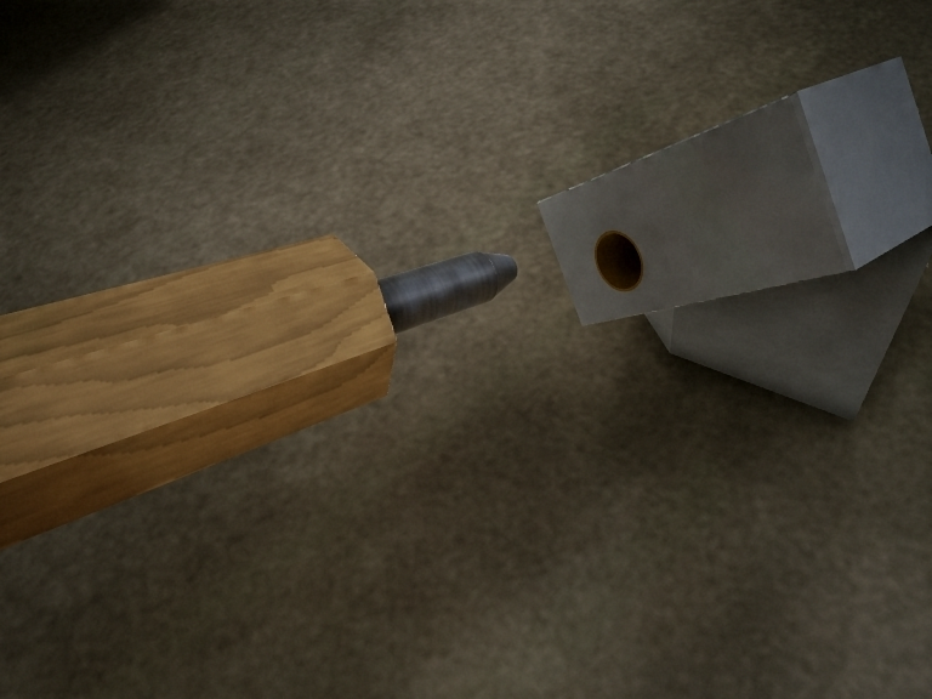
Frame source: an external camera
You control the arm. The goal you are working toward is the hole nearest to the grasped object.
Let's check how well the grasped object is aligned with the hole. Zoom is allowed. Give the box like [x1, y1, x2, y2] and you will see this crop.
[290, 180, 670, 560]
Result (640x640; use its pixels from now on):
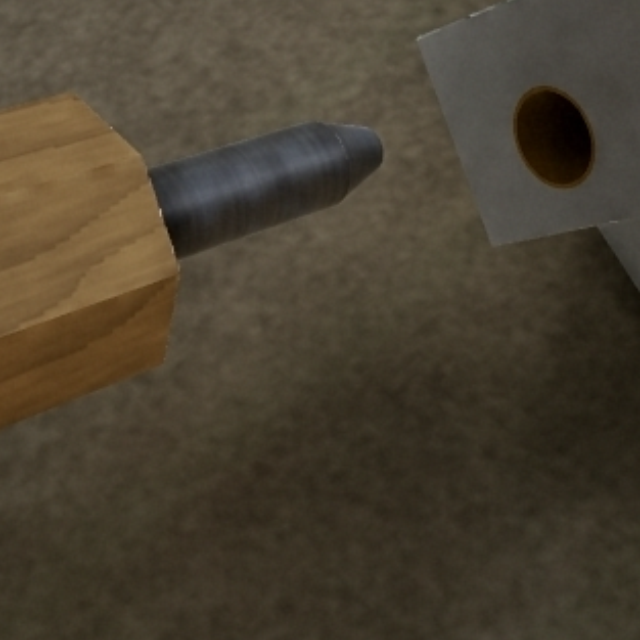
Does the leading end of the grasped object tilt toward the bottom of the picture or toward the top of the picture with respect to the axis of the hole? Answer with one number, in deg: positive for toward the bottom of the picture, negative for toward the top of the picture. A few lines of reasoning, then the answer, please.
Leading end at [369, 148]
30 mm back along its center line: [98, 235]
If it were straight, that would be at [96, 259]
The difference has a component of 20.6 px toward the top of the picture
At about 12.48 px/mm, that's 20.6 / 12.48 = 1.7 mm
Its rear end leans asin(1.7 / 30) = 3° that way, so its leading end points toward the bottom of the picture
So: 3
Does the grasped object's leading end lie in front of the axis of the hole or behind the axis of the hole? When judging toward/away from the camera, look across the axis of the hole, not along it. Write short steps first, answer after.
Leading end at [369, 148], hole at [553, 137]
Gap along the axis ≈ 23.9 mm
Pushed straight in, it lands at [543, 77]
Its miss has a component of 14.0 px toward the viewer
Scale that way ≈ 7.04 px/mm
Offset = 14.0 / 7.04 = 2.0 mm
So: In front
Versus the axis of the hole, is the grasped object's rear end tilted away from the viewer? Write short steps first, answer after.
If it were straight, the grasped object would be seen about 52° from end-on
It's seen about 49° from end-on
Its rear end leans 52 - 49 = 3° toward the viewer, so its leading end points away from the viewer
So: No
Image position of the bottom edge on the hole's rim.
[571, 182]
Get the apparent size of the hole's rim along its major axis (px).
97 px
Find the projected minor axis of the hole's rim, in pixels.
69 px
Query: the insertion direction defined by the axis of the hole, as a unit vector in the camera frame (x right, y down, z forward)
[0.77, -0.35, 0.54]
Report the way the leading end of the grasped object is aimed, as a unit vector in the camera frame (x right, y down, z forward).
[0.75, -0.29, 0.59]
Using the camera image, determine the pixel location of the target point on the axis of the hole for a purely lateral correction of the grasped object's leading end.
[383, 213]
